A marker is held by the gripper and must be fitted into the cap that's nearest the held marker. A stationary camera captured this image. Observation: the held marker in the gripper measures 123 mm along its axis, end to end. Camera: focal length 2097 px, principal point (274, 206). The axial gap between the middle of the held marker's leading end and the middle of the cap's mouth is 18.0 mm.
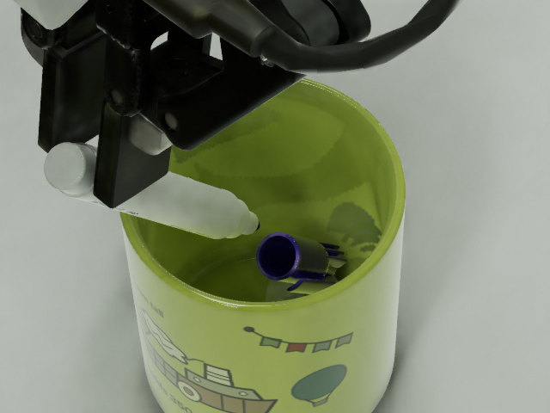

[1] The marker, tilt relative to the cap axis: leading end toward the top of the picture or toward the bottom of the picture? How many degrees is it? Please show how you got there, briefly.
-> Leading end at (257, 226)
50 mm back along its center line: (187, 204)
If it were straight, that would be at (180, 209)
The difference has a component of 6.4 px toward the top of the picture
At about 3.45 px/mm, that's 6.4 / 3.45 = 1.9 mm
Its back end leans asin(1.9 / 50) = 2° that way, so its leading end points toward the bottom of the picture
Answer: 2° down
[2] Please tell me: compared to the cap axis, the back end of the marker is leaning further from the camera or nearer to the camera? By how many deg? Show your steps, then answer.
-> Leading end at (257, 226)
50 mm back along its center line: (187, 204)
If it were straight, that would be at (180, 209)
The difference has a component of 5.3 px nearer to the camera
At about 3.0 px/mm, that's 5.3 / 3.0 = 1.8 mm
Its back end leans asin(1.8 / 50) = 2° that way, so its leading end points further from the camera
Answer: 2° nearer
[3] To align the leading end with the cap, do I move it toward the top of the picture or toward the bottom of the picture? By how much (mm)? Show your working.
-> Leading end at (257, 226), cap at (277, 256)
Gap along the axis ≈ 18.0 mm
Pushed straight in, it lands at (283, 231)
Its miss has a component of 25.0 px toward the top of the picture
Scale that way ≈ 3.13 px/mm
Offset = 25.0 / 3.13 = 8.0 mm
Answer: 8.0 mm down
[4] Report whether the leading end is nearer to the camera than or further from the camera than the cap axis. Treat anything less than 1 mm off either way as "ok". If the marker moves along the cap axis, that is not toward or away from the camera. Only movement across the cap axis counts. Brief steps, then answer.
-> Leading end at (257, 226), cap at (277, 256)
Gap along the axis ≈ 18.0 mm
Pushed straight in, it lands at (283, 231)
Its miss has a component of 0.7 px nearer to the camera
Scale that way ≈ 2.8 px/mm
Offset = 0.7 / 2.8 = 0.2 mm
Answer: ok
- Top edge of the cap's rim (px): (281, 235)
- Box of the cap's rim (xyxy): [258, 235, 295, 276]
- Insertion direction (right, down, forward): [0.44, 0.11, 0.89]
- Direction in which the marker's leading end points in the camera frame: [0.40, 0.14, 0.91]
